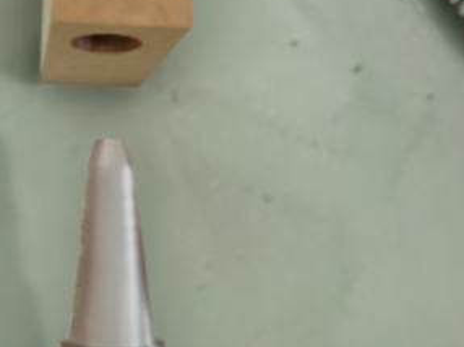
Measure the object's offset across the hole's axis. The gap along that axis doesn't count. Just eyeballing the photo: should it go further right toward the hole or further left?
It should go further left.
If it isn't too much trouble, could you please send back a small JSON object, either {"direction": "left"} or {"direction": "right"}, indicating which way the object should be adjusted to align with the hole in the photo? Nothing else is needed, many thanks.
{"direction": "left"}
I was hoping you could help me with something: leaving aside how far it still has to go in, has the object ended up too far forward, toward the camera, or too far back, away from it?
forward
